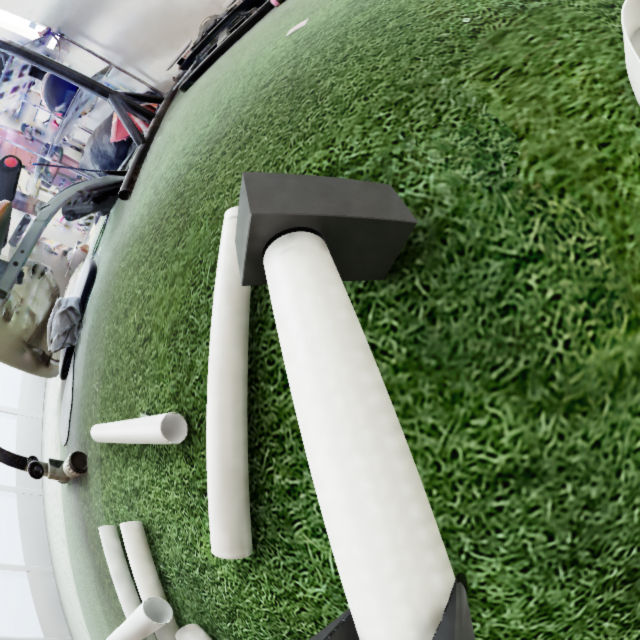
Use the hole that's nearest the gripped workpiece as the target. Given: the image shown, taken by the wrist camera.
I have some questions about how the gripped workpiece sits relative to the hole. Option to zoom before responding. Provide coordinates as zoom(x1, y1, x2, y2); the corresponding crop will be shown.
zoom(120, 200, 430, 510)
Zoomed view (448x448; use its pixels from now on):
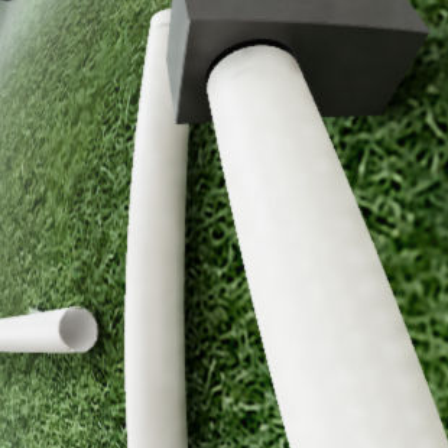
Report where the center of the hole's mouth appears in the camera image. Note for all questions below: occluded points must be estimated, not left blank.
(252, 75)
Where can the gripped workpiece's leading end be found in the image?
(254, 83)
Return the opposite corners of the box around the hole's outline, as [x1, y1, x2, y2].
[205, 38, 297, 107]
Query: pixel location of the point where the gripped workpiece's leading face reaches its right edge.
(299, 69)
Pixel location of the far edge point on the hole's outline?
(261, 104)
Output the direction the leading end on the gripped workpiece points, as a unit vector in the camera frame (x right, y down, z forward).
[-0.25, -0.77, 0.59]
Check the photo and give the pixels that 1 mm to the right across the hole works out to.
3.2
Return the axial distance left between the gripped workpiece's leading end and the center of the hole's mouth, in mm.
4.1 mm
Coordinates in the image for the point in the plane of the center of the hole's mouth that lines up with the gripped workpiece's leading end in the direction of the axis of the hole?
(251, 74)
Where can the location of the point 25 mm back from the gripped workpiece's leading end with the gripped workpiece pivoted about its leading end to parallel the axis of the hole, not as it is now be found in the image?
(274, 147)
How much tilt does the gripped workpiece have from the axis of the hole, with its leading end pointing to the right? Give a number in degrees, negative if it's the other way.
0.2
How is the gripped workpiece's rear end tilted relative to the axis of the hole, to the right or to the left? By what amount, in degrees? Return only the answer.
Left, 0.2 degrees
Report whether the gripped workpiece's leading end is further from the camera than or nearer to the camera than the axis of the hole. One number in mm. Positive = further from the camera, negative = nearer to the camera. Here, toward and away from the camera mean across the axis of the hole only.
-0.5
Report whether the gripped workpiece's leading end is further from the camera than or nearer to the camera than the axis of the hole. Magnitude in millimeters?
Nearer, 0.5 mm
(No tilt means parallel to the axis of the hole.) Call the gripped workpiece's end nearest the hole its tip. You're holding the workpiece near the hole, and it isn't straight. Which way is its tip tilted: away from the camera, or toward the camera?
away
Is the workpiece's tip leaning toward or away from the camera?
It's leaning away from the camera.
